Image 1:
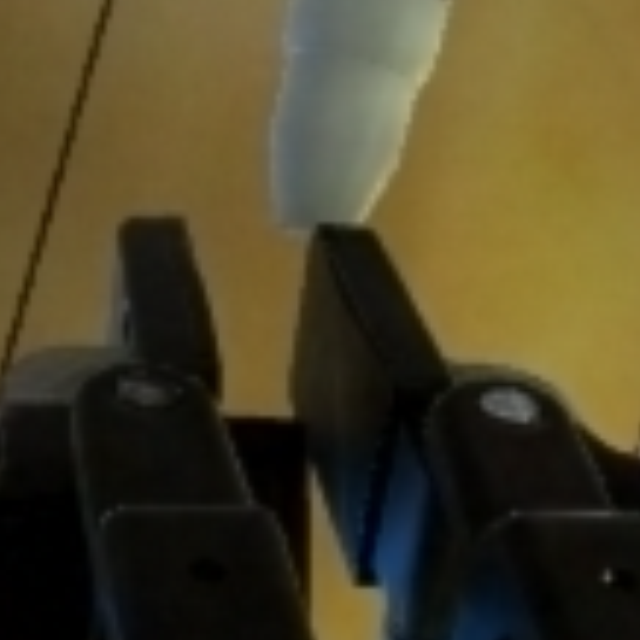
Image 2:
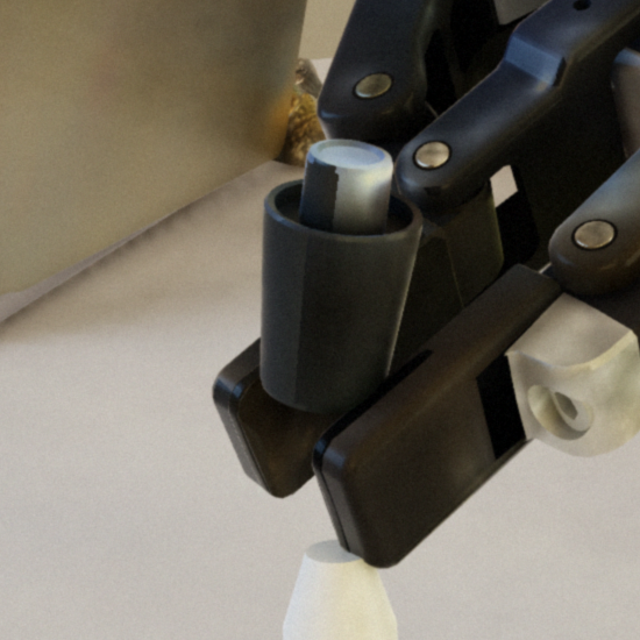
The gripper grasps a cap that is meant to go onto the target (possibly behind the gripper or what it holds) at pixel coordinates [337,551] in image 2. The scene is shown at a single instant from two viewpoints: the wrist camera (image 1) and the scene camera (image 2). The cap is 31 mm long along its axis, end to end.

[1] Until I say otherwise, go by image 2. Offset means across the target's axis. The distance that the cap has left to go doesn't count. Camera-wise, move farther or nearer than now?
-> Nearer

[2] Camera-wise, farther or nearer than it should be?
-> Farther

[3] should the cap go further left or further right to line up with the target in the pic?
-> further right

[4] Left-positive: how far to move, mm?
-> -1.2 mm

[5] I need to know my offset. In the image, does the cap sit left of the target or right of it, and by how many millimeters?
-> Left of it, 1.2 mm

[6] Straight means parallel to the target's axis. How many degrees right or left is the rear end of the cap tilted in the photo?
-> 8° right.

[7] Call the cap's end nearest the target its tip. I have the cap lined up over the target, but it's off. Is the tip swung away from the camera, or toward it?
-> Away from the camera.

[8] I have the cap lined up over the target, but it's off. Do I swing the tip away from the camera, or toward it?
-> Toward the camera.
